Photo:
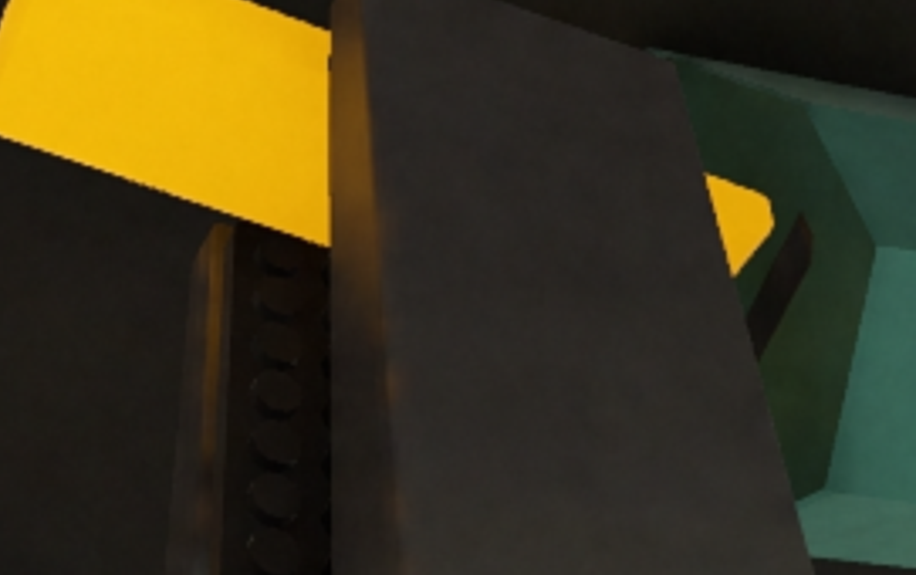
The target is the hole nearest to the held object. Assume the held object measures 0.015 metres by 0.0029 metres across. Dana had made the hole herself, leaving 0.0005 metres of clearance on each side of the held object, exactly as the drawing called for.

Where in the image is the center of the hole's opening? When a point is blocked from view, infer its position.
[758, 326]

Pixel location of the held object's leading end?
[719, 288]

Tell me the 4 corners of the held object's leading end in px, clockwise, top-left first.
[776, 199], [782, 229], [665, 371], [661, 341]

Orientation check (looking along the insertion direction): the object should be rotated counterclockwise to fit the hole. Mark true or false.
True

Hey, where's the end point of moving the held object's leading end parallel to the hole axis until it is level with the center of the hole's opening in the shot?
[764, 295]

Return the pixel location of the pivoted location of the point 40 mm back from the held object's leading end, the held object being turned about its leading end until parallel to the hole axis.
[141, 199]

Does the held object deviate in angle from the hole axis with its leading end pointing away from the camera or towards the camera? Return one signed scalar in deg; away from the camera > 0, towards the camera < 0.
1

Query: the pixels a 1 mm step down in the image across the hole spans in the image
14.4

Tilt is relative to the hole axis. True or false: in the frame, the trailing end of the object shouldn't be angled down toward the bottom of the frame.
False

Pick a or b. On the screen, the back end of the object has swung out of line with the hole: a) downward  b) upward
b
